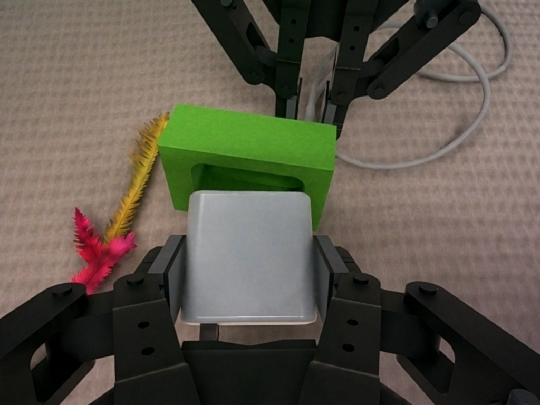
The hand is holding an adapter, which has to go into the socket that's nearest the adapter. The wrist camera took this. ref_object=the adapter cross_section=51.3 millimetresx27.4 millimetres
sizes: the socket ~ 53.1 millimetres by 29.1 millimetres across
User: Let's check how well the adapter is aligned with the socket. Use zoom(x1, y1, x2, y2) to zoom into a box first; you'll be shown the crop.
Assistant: zoom(110, 90, 380, 360)
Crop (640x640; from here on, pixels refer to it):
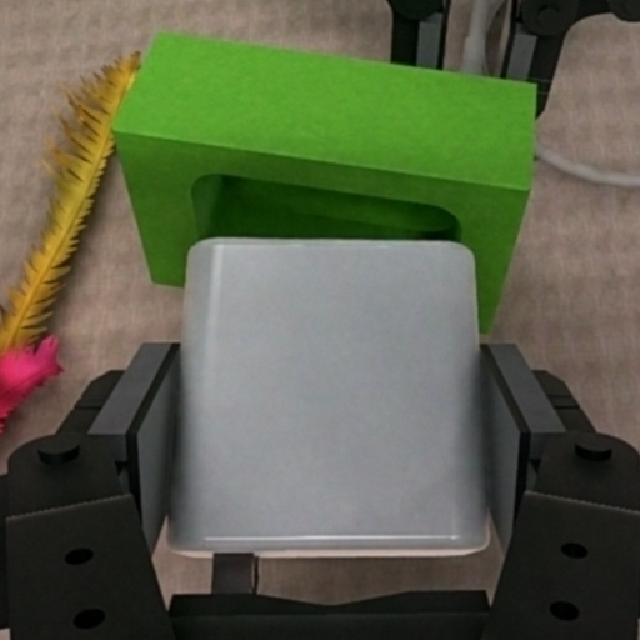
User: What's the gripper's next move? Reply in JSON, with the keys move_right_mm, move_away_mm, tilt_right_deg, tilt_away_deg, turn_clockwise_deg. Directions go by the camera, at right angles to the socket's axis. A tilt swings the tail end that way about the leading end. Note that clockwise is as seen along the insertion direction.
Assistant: {"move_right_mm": -2.5, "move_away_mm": 5.1, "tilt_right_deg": -12, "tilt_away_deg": -15, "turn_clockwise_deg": -2}
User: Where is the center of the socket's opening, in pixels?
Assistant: [325, 239]
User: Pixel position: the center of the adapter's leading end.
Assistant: [332, 263]
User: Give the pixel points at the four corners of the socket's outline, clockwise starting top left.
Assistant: [186, 168], [466, 209], [448, 301], [203, 264]
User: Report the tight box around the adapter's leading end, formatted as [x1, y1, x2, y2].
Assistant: [183, 233, 478, 289]
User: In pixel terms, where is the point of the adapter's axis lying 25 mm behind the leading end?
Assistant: [330, 395]
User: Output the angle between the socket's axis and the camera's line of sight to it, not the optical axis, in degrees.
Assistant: 51°
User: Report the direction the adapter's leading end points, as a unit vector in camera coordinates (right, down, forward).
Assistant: [-0.01, -0.93, 0.36]
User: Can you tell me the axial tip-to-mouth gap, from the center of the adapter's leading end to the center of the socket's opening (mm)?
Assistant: 9.5 mm
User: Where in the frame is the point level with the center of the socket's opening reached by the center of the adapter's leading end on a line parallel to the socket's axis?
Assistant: [341, 226]
